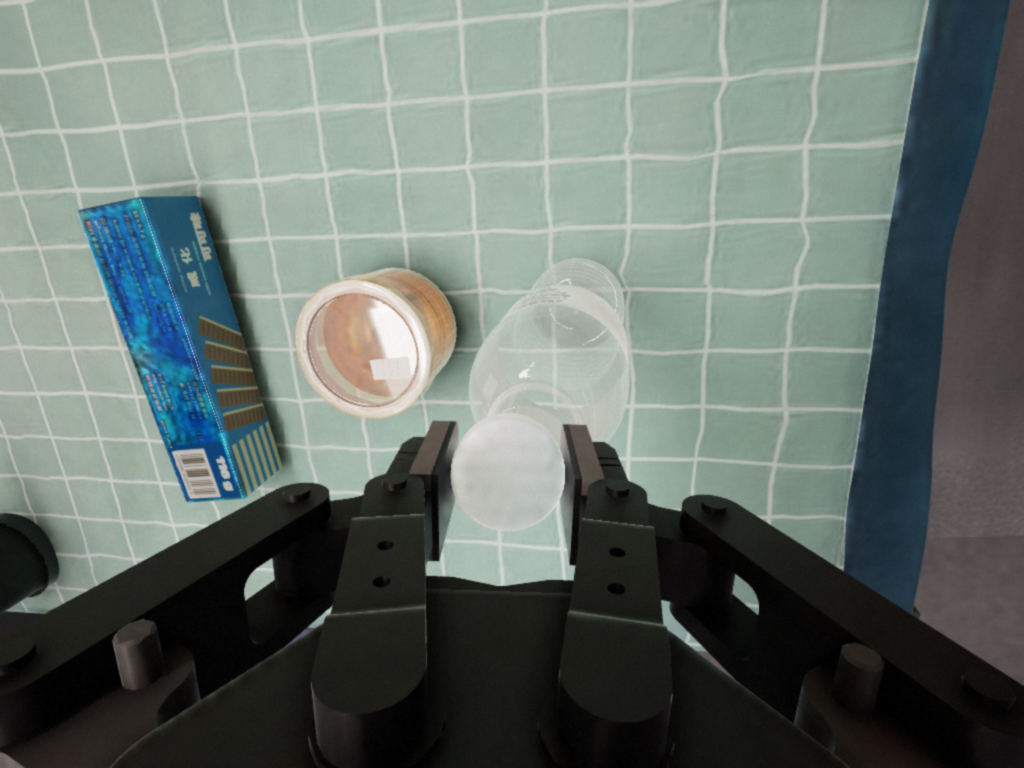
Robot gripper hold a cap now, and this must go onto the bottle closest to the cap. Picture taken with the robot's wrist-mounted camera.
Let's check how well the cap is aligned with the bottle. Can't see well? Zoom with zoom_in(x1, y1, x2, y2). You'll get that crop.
zoom_in(400, 370, 640, 610)
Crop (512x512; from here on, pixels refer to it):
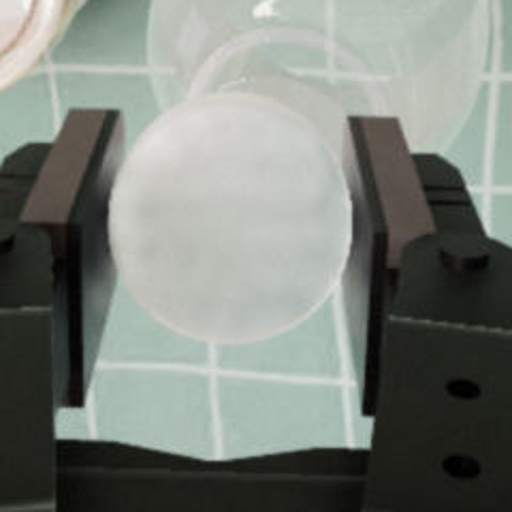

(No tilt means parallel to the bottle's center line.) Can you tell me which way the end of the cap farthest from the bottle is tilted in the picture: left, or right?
Right

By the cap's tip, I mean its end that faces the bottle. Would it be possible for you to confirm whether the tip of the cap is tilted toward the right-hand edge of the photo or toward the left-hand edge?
It is tilted toward the left-hand edge.

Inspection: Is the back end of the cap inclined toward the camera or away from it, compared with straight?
The back end is inclined 20° toward the camera.

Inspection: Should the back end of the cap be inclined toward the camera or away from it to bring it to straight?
The back end should be inclined 20° away from the camera.

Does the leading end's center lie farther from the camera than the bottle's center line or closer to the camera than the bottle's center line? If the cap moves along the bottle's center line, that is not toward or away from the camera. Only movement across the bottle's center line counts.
Farther

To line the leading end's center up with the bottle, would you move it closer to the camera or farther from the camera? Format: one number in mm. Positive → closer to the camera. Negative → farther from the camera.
+3.5

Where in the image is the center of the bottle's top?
(271, 165)

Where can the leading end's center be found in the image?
(230, 205)

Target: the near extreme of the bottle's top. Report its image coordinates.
(302, 83)

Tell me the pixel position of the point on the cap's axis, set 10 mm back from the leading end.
(230, 219)

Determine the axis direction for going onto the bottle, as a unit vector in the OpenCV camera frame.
[0.18, -0.33, 0.93]

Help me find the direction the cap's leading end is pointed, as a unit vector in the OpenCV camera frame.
[0.00, -0.03, 1.00]

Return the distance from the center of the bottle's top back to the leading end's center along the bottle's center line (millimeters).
8.0 mm

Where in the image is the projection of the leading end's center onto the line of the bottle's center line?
(262, 192)

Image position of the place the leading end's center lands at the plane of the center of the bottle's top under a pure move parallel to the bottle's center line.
(241, 178)

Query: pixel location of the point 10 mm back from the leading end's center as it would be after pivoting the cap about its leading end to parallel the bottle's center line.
(216, 242)
